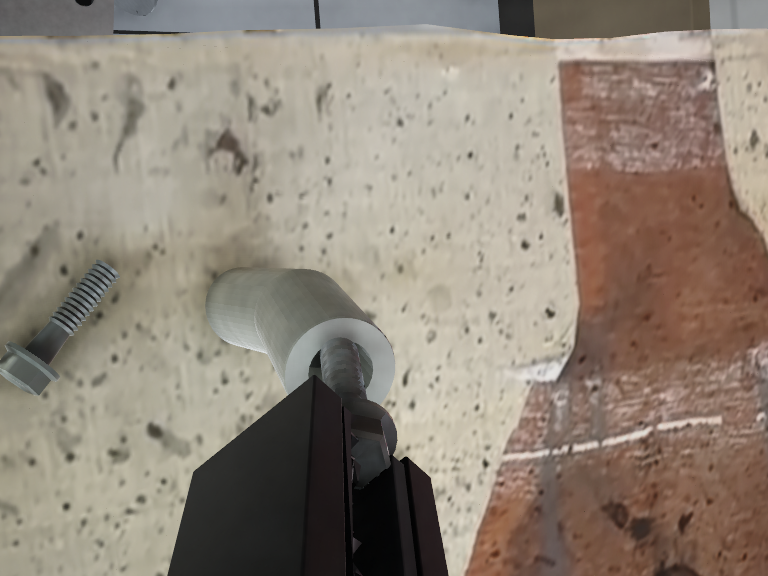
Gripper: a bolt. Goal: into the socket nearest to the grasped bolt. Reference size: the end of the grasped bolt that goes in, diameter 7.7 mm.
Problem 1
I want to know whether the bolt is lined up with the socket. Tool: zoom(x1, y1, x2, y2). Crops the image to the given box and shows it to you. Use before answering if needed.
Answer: zoom(230, 270, 400, 440)
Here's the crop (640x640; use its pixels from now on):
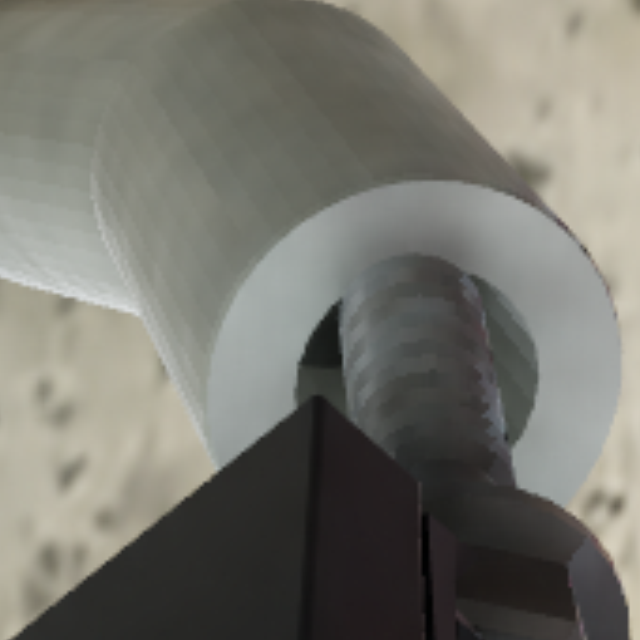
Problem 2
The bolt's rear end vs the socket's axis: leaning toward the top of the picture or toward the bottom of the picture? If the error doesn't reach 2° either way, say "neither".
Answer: Down
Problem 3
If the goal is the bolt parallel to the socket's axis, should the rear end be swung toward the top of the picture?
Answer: Yes
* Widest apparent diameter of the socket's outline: 252 px
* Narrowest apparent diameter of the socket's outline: 228 px
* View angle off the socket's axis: 24°
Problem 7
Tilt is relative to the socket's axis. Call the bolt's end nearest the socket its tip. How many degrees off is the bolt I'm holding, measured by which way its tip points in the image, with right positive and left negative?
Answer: 9°
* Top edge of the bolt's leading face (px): (411, 253)
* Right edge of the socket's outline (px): (539, 372)
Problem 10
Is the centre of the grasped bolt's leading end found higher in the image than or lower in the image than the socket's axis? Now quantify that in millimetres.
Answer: Higher, 4.5 mm
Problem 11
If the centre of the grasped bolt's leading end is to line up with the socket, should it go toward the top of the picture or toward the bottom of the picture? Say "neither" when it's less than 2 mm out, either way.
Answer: Down
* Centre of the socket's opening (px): (418, 384)
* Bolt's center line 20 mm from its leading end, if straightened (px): (506, 450)
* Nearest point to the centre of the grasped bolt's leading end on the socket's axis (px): (426, 396)
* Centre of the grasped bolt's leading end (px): (411, 318)
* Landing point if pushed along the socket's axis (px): (402, 307)
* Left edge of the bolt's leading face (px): (338, 319)
